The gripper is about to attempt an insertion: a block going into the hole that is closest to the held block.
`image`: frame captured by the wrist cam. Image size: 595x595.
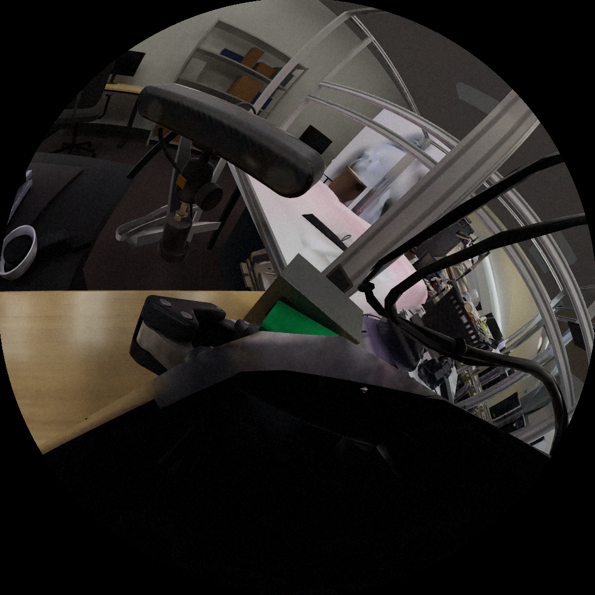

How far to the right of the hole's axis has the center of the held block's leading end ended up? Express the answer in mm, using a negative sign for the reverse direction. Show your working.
Leading end at (301, 328), hole at (299, 327)
Gap along the axis ≈ 2.5 mm
Pushed straight in, it lands at (302, 326)
Its miss has a component of 2.4 px right
Scale that way ≈ 1.07 px/mm
Offset = 2.4 / 1.07 = 2.2 mm
Answer: 2.2
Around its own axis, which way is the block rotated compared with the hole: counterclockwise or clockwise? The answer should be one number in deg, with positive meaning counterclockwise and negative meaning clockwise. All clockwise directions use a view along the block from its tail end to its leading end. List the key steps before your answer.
Across its leading end, its midline runs from (272, 311) to (330, 345)
Matched to the hole, that would run from (275, 306) to (326, 348)
So it's rolled about 12° counterclockwise
Answer: 12
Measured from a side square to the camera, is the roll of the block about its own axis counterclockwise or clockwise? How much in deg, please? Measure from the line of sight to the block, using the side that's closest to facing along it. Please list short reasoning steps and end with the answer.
Across its leading end, its midline runs from (272, 311) to (330, 345)
Square to the camera, that would run from (271, 314) to (332, 342)
So it's rolled about 8° clockwise
Answer: 8° clockwise
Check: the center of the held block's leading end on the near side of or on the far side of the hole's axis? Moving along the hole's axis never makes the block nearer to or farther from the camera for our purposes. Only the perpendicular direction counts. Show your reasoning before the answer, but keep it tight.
Leading end at (301, 328), hole at (299, 327)
Gap along the axis ≈ 2.5 mm
Pushed straight in, it lands at (302, 326)
Its miss has a component of 1.7 px to the near side
Scale that way ≈ 0.77 px/mm
Offset = 1.7 / 0.77 = 2.2 mm
Answer: near side
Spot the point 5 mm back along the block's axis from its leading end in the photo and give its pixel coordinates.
(300, 332)
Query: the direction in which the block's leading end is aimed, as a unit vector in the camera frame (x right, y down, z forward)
[0.29, -0.49, 0.82]
